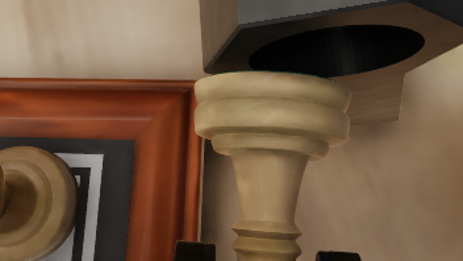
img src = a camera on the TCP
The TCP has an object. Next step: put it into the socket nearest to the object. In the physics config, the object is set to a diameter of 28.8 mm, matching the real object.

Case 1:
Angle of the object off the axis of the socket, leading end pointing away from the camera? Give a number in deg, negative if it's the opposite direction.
-1
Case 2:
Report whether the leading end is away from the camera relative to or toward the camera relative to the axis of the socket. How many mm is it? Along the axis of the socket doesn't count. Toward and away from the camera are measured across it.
Away, 1 mm
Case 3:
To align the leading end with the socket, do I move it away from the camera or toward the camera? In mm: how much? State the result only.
Toward, 1 mm
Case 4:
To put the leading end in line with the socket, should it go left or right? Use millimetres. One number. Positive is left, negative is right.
-12
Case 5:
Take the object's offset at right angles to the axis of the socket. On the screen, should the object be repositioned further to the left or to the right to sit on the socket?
It should be repositioned further to the right.
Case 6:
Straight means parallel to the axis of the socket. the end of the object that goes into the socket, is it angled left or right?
right
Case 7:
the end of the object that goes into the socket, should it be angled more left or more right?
left
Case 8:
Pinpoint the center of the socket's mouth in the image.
(334, 55)
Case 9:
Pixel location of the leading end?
(271, 88)
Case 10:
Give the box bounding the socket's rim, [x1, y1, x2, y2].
[248, 24, 424, 78]
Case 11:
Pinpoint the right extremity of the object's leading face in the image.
(351, 90)
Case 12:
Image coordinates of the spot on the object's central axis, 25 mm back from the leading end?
(266, 231)
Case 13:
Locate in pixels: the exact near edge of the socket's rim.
(335, 26)
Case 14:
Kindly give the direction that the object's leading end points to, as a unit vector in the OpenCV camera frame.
[0.07, -0.94, 0.32]
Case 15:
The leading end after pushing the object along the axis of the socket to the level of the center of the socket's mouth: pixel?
(269, 64)
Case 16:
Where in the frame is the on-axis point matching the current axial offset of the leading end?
(337, 80)
